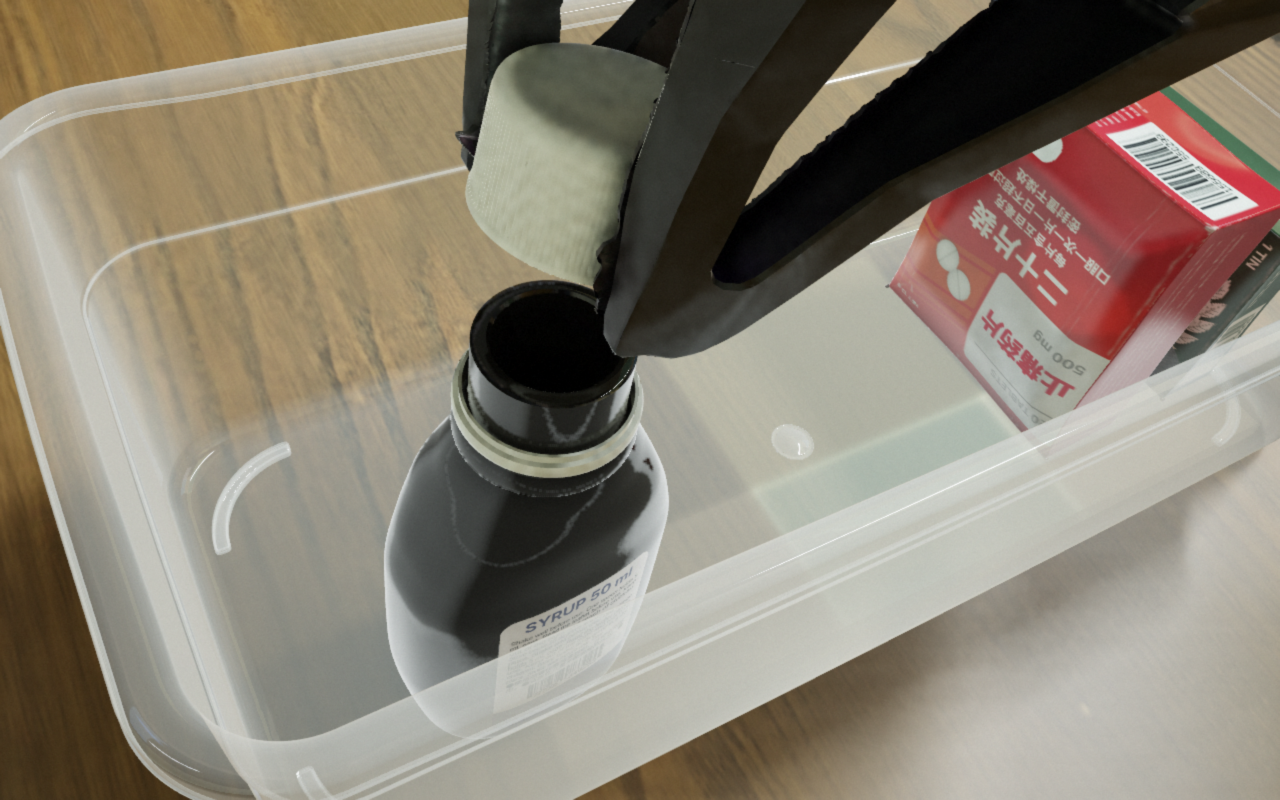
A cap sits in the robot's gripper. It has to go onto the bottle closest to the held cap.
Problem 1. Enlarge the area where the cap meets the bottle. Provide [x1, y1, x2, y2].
[280, 90, 810, 620]
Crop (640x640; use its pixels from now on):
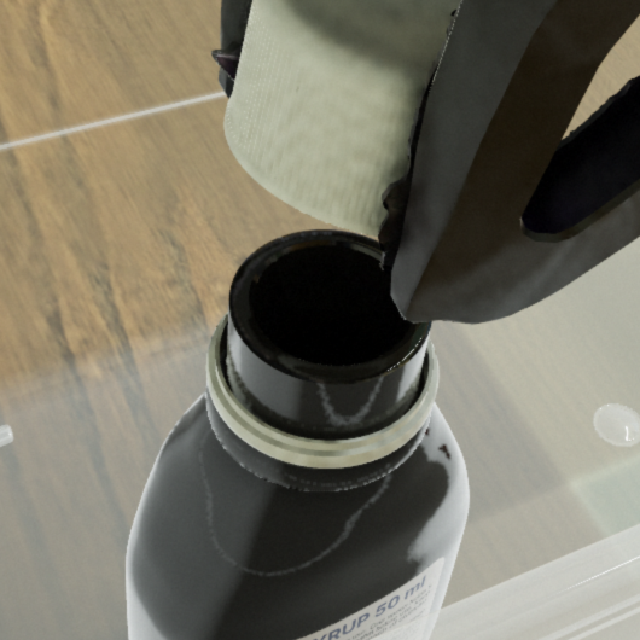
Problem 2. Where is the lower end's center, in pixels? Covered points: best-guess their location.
[369, 152]
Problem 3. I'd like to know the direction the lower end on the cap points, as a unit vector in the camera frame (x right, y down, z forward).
[-0.27, 0.73, 0.63]
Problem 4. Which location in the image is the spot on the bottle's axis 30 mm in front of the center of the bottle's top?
[358, 106]
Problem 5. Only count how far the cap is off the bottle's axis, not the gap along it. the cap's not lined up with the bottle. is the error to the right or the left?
to the right
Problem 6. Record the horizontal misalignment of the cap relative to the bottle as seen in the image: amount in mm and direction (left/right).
2 mm right
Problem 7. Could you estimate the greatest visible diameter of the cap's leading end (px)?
293 px
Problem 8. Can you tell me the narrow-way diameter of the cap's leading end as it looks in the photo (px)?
152 px
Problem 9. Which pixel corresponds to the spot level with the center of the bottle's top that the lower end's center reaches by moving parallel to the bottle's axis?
[344, 320]
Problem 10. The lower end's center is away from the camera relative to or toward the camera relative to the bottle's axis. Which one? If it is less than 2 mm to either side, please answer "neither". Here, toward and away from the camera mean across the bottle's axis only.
Toward
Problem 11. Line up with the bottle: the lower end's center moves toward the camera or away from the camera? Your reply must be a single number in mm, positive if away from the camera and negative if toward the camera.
3
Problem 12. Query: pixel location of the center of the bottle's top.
[332, 300]
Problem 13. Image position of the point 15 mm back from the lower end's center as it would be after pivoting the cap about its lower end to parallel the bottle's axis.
[386, 32]
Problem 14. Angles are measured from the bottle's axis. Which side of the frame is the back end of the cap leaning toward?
Right
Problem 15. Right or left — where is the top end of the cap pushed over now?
It is pushed over to the right.
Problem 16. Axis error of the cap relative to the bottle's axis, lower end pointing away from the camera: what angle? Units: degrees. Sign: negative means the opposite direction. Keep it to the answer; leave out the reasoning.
-11
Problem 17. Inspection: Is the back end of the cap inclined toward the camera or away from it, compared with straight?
The back end is inclined 11° away from the camera.
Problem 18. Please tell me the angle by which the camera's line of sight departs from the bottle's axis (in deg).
41°
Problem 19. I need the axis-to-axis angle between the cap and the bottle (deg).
13°
